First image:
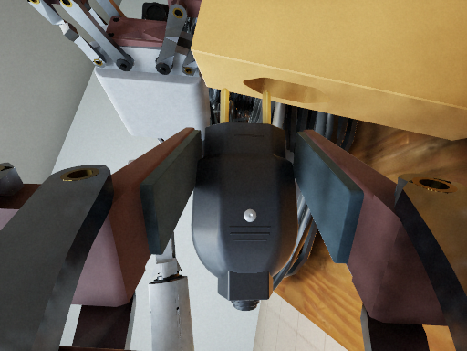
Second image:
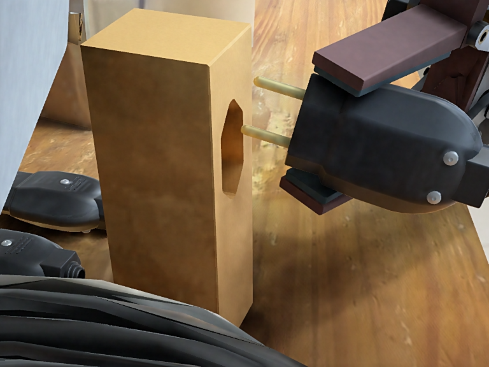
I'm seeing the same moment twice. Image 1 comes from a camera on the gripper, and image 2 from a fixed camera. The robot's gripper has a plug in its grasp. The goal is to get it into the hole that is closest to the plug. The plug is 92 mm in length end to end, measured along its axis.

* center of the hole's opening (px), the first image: (286, 91)
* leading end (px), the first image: (245, 90)
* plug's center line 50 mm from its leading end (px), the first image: (245, 201)
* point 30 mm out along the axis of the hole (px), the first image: (271, 154)
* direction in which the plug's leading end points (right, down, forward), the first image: [0.01, -0.99, 0.13]
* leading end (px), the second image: (247, 104)
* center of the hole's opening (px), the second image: (232, 151)
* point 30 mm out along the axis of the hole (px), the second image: (311, 166)
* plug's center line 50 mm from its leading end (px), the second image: (384, 146)
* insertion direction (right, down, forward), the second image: [-0.93, -0.19, 0.31]
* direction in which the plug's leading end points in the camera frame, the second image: [-0.95, -0.30, 0.07]
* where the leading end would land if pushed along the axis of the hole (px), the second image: (235, 102)
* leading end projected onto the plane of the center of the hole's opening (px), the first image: (248, 80)

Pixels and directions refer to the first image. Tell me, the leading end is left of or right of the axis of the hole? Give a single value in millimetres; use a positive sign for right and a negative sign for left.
-18.2

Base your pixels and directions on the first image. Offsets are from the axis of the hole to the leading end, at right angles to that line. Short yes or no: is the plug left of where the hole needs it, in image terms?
Yes

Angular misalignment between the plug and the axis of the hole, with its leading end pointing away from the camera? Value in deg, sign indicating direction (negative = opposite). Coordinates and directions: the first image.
8

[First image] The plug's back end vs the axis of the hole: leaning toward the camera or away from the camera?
toward

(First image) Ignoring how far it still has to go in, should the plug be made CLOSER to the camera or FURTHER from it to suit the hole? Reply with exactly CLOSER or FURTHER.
FURTHER

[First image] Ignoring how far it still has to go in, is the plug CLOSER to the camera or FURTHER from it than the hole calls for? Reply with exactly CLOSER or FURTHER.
CLOSER

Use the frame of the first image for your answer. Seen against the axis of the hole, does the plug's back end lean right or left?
right

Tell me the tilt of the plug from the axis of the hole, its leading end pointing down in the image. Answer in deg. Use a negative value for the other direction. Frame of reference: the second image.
-7

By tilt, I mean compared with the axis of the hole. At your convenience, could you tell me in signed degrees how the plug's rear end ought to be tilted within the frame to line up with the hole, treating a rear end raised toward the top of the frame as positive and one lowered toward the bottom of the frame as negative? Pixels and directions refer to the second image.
+7°

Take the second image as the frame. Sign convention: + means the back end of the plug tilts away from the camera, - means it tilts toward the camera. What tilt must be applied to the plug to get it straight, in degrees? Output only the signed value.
-13

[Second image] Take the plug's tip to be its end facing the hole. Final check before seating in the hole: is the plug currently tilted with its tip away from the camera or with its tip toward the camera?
It is tilted with its tip 13° toward the camera.
